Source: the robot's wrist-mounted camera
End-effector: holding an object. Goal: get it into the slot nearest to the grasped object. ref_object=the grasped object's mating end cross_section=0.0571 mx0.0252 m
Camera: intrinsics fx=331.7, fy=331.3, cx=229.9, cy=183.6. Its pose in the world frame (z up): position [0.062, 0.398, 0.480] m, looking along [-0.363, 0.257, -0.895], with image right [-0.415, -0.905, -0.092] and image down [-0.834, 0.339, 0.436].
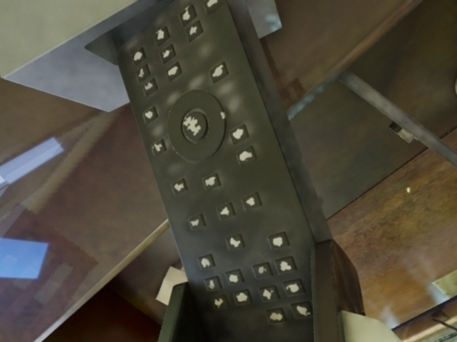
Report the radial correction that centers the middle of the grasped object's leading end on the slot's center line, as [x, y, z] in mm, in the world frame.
[-0.3, 8.2, -0.6]
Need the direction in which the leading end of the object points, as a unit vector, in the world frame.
[0.88, 0.00, -0.47]
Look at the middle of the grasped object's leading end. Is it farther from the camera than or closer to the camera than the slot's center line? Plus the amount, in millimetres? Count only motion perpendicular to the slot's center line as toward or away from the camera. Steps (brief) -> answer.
Leading end at (176,23), slot at (158,28)
Gap along the axis ≈ 2.2 mm
Pushed straight in, it lands at (174,18)
Its miss has a component of 4.1 px closer to the camera
Scale that way ≈ 1.41 px/mm
Offset = 4.1 / 1.41 = 2.9 mm
Answer: 2.9 mm closer
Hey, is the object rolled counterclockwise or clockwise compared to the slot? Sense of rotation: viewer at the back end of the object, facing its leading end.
Counterclockwise
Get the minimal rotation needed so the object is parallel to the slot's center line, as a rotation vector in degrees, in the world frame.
[0, -1, 0]
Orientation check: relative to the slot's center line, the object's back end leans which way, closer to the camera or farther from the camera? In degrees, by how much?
1 deg closer
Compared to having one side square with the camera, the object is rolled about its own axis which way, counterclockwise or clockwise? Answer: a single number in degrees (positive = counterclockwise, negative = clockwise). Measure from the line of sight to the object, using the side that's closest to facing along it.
30
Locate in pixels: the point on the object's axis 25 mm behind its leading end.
(195,76)
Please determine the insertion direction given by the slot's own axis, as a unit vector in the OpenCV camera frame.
[-0.33, -0.94, 0.08]
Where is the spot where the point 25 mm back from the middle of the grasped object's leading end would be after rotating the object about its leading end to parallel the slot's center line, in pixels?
(195,77)
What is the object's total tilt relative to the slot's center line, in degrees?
1
